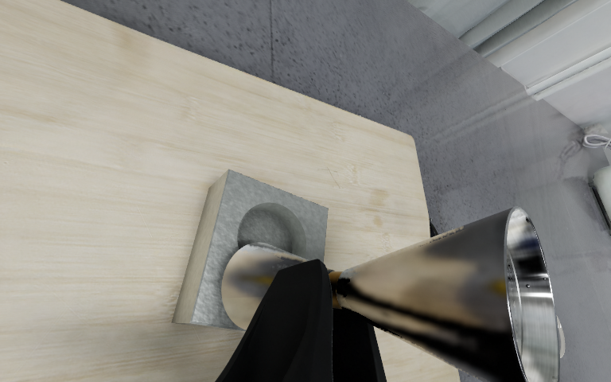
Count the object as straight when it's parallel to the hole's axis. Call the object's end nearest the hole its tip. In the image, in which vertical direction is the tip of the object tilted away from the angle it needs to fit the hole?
Up
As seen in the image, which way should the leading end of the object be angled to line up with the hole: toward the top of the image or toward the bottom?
bottom
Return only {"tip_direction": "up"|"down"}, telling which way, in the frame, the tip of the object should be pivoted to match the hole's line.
{"tip_direction": "down"}
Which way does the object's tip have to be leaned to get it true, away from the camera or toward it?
Away
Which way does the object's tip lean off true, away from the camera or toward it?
Toward
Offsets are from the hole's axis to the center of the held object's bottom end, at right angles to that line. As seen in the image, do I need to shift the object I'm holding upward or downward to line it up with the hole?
upward
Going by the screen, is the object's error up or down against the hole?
The error is down on the screen.
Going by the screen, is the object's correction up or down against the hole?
The correction is up on the screen.
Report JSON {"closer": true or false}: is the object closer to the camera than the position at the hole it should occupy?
{"closer": true}
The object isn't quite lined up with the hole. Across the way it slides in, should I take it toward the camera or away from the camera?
away
